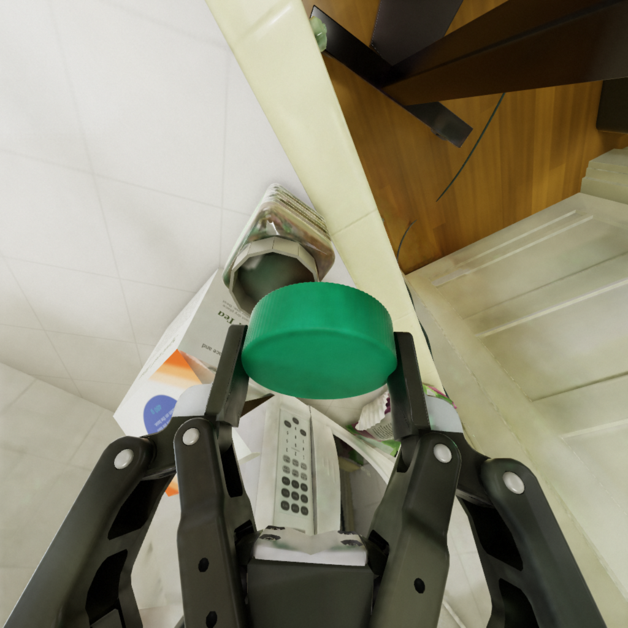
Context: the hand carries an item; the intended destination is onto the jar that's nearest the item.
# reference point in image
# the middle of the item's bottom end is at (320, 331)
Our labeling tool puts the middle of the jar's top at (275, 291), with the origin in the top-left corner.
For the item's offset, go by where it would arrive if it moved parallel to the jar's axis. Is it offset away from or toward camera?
Toward
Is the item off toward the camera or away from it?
toward
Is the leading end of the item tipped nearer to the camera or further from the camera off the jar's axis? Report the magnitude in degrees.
nearer, 12°
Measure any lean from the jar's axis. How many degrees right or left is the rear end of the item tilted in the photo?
6° left.
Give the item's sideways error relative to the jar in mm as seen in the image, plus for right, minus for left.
+25 mm
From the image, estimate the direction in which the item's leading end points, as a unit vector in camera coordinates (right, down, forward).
[0.06, -0.78, 0.63]
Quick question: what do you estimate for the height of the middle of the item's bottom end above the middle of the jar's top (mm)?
50 mm
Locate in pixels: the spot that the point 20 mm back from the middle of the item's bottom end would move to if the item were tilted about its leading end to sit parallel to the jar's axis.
(323, 364)
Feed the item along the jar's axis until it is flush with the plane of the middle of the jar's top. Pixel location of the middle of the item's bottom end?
(314, 278)
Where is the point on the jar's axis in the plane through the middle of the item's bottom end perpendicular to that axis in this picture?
(268, 346)
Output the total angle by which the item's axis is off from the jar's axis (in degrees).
14°
